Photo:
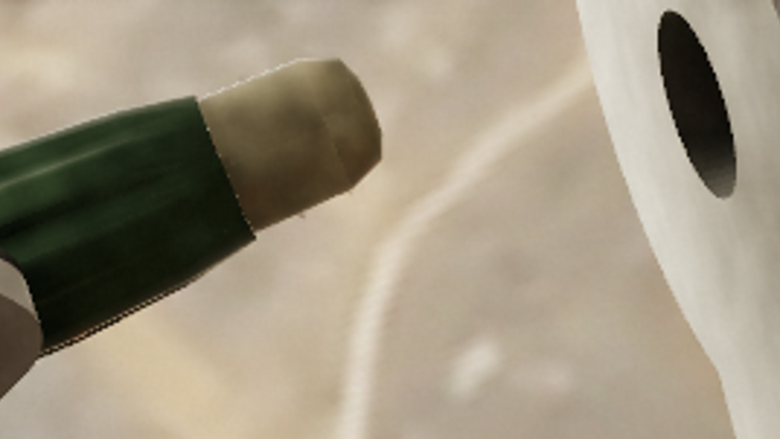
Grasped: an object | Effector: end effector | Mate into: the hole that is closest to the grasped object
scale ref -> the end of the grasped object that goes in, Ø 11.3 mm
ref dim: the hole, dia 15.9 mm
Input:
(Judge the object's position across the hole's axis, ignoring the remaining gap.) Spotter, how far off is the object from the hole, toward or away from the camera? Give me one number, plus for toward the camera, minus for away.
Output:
+4.8 mm

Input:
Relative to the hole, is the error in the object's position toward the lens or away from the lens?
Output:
Toward the lens

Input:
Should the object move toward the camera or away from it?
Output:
away

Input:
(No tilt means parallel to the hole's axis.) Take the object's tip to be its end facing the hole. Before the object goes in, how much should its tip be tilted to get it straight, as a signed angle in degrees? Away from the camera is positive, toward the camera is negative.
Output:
+12°

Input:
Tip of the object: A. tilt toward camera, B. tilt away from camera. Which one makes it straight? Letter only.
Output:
B

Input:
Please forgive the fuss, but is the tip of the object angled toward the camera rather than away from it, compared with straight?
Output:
Yes

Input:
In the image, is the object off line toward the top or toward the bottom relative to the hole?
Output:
Toward the top

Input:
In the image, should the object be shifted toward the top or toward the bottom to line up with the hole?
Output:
Toward the bottom

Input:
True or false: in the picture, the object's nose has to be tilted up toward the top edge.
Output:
False

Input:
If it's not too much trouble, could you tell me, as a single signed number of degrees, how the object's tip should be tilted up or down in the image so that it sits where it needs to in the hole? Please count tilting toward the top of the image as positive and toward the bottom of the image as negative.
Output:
-5°
